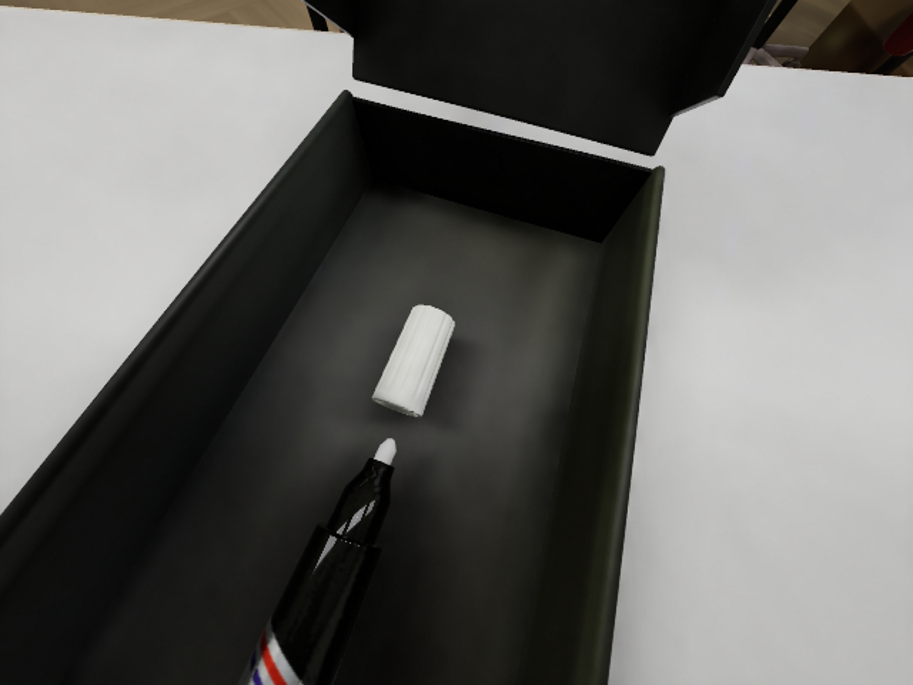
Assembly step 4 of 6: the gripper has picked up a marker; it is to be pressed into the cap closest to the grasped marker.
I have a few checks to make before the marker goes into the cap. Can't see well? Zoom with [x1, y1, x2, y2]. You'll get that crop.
[290, 380, 510, 600]
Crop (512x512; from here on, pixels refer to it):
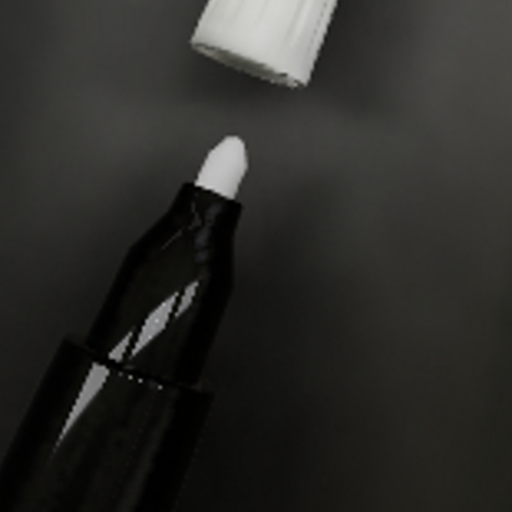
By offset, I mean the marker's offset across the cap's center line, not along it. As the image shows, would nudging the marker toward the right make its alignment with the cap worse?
Yes
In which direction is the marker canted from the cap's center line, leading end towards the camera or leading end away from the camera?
away
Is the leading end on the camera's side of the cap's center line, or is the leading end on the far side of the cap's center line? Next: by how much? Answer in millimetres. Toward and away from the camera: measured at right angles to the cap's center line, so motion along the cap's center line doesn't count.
Unclear from this view: somewhere between 4.0 mm to the camera's side and 11.0 mm to the far side. A closer look or another angle would help.
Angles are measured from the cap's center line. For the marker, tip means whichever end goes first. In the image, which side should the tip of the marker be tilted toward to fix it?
Left
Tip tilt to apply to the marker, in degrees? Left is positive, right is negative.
+2°
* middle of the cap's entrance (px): (247,67)
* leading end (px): (237,137)
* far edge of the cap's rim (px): (246,72)
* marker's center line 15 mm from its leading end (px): (172,290)
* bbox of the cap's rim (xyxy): [198, 47, 296, 86]
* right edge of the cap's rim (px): (296,85)
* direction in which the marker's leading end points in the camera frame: [0.31, -0.81, 0.50]
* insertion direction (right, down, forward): [0.32, -0.88, 0.36]
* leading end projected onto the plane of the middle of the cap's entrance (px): (263,72)
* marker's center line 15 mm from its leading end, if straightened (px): (177,288)
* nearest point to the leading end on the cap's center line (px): (221,131)
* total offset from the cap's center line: 1.9 mm
